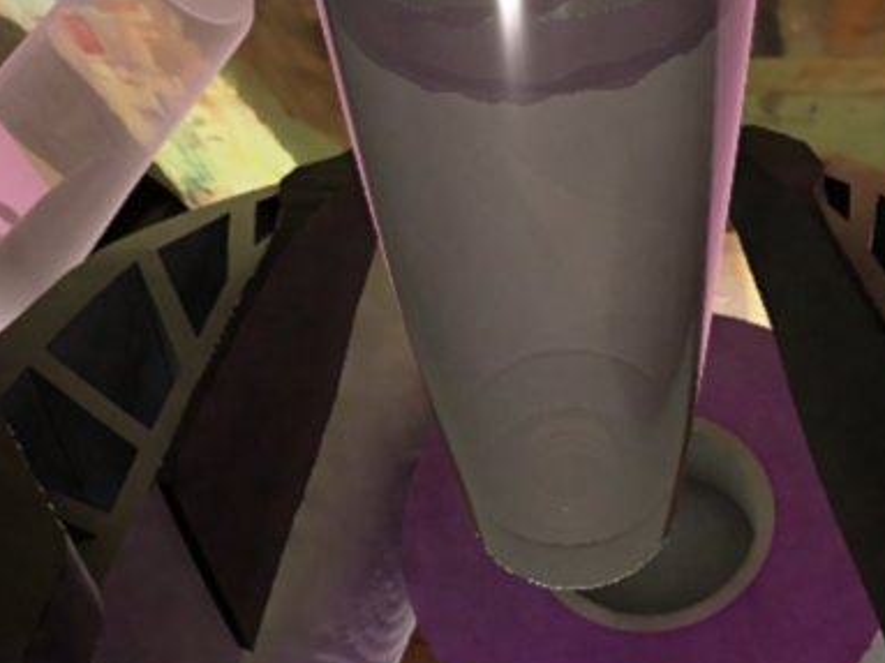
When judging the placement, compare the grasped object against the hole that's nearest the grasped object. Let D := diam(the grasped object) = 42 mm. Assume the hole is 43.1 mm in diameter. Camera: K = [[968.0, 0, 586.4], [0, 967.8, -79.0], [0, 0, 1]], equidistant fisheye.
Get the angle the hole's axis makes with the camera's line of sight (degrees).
20°
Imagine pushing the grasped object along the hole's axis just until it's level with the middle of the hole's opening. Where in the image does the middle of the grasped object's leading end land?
[577, 502]
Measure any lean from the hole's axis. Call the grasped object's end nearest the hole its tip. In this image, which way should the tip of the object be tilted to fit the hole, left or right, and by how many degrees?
Right, 8 degrees
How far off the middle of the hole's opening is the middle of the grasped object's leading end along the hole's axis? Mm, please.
6.3 mm
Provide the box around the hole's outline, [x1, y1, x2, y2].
[542, 424, 757, 615]
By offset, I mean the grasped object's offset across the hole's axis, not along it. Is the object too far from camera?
Yes
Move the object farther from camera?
No
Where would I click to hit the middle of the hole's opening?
[649, 516]
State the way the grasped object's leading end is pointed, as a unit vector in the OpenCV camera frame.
[0.01, 0.82, 0.58]
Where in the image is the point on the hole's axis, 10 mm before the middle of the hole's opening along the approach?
[644, 500]
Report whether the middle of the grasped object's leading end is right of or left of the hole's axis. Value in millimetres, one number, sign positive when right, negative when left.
-12.4
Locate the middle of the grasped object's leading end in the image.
[572, 492]
